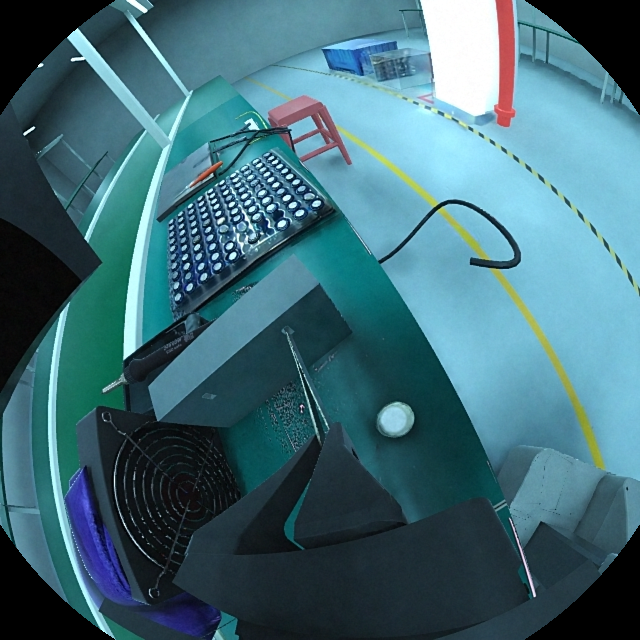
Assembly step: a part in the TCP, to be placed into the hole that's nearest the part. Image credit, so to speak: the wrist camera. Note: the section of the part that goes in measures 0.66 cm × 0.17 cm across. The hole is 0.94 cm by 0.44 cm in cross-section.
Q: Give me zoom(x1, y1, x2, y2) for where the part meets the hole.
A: zoom(240, 290, 340, 390)
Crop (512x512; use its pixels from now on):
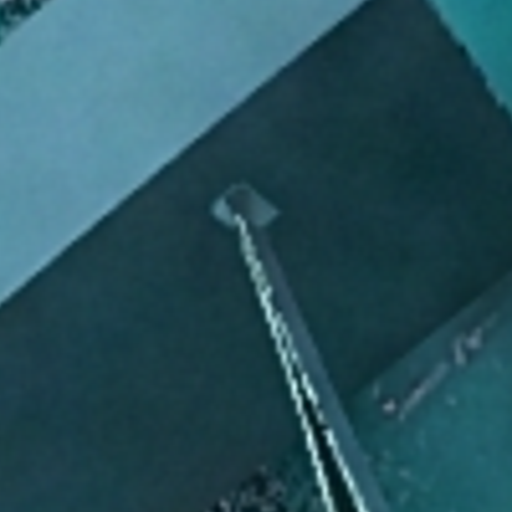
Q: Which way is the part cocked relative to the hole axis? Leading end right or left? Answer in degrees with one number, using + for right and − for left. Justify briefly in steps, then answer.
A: Leading end at [248, 225]
30 mm back along its center line: [343, 477]
If it were straight, that would be at [396, 444]
The difference has a component of 62.4 px left
At about 10.18 px/mm, that's 62.4 / 10.18 = 6.1 mm
Its rear end leans asin(6.1 / 30) = 12° that way, so its leading end points right
Final answer: +12
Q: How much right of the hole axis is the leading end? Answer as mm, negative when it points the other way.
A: -0.5
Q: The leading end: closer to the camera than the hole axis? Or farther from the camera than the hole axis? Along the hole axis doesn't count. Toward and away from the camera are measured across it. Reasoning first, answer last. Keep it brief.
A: Leading end at [248, 225], hole at [244, 211]
Gap along the axis ≈ 4.9 mm
Pushed straight in, it lands at [227, 193]
Its miss has a component of 23.8 px closer to the camera
Scale that way ≈ 4.78 px/mm
Offset = 23.8 / 4.78 = 5.0 mm
Final answer: closer
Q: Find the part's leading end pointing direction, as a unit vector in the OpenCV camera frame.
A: [-0.36, -0.80, 0.47]
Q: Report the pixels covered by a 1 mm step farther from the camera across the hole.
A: 4.6
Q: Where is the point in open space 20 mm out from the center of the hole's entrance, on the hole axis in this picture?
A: [334, 345]
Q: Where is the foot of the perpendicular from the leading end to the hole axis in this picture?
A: [264, 242]
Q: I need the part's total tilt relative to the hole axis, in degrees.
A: 12°
